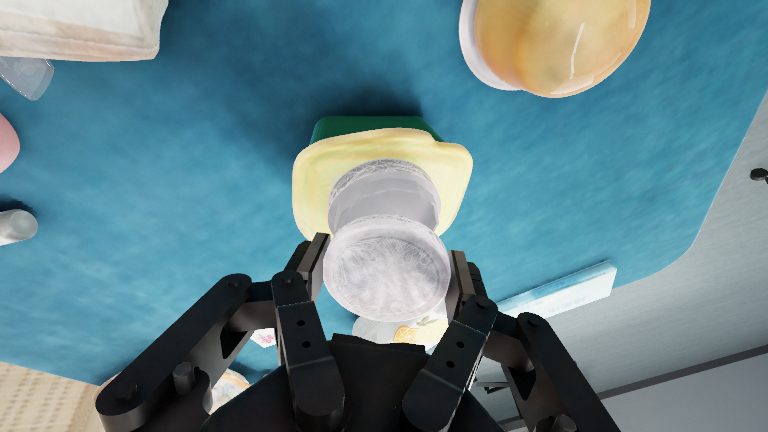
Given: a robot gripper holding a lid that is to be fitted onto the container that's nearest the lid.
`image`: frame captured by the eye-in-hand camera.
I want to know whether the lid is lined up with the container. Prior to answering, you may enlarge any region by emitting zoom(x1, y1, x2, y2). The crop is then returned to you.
zoom(290, 150, 470, 330)
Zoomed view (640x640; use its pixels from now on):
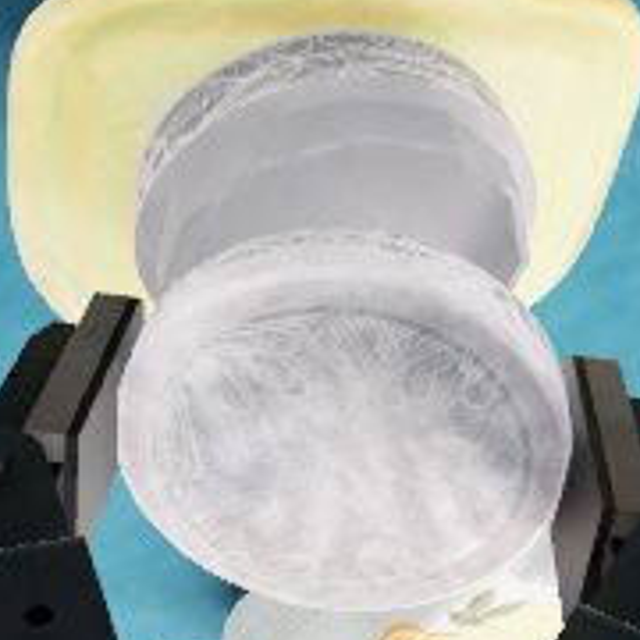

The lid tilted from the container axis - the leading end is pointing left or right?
Right

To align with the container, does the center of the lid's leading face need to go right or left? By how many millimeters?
Right, 4.9 mm

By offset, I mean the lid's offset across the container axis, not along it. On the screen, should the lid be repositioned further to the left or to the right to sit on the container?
It should be repositioned further to the right.

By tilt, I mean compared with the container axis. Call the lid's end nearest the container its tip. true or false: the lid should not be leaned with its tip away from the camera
true

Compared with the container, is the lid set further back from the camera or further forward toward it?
Further back

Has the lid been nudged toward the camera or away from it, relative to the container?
Away from it
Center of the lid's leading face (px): (344, 412)
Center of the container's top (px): (349, 277)
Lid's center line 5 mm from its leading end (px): (342, 436)
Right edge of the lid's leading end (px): (566, 393)
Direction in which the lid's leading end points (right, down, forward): [0.08, -0.54, 0.84]
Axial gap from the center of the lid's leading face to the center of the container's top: 18.7 mm
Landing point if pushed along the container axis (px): (324, 313)
